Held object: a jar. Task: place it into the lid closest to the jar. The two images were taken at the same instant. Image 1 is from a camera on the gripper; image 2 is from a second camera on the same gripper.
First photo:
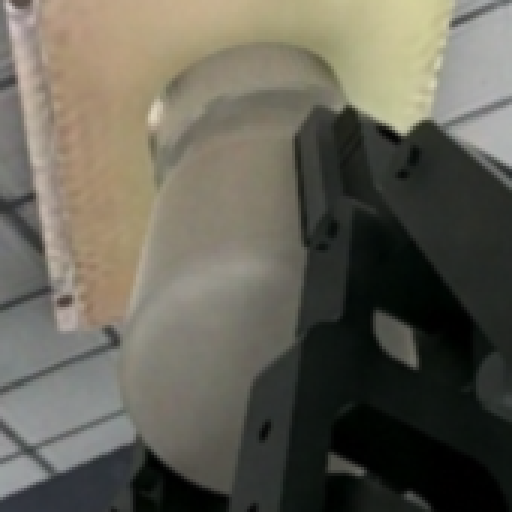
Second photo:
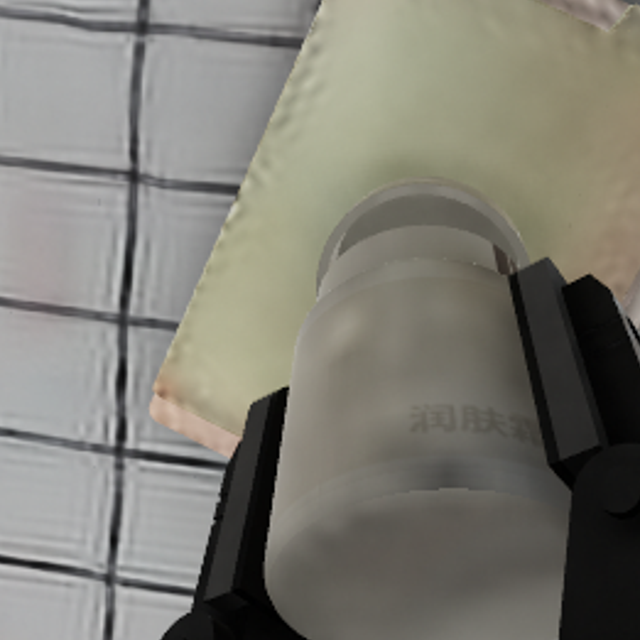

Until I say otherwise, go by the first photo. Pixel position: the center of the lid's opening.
(259, 158)
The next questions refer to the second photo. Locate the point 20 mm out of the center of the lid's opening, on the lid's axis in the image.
(417, 324)
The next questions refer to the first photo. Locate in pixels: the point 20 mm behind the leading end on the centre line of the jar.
(269, 255)
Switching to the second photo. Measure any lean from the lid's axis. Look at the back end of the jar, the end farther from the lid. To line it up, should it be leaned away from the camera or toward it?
Toward it
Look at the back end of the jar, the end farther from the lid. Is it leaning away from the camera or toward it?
Away
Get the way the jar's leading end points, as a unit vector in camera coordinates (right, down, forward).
[-0.02, -0.54, 0.84]
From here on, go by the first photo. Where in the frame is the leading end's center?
(270, 198)
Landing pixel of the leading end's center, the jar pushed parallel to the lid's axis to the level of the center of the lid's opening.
(257, 159)
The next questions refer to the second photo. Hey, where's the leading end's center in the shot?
(422, 309)
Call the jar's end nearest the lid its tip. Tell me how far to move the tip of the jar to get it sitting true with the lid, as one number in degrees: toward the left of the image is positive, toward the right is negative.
-10°
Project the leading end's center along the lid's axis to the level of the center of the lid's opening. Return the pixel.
(425, 292)
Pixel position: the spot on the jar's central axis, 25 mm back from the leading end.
(429, 414)
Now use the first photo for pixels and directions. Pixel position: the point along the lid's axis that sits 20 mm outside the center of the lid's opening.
(284, 233)
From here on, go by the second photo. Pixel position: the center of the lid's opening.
(423, 291)
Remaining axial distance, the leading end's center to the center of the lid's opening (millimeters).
10.8 mm
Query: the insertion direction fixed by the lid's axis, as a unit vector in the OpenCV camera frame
[0.09, -0.14, 0.99]
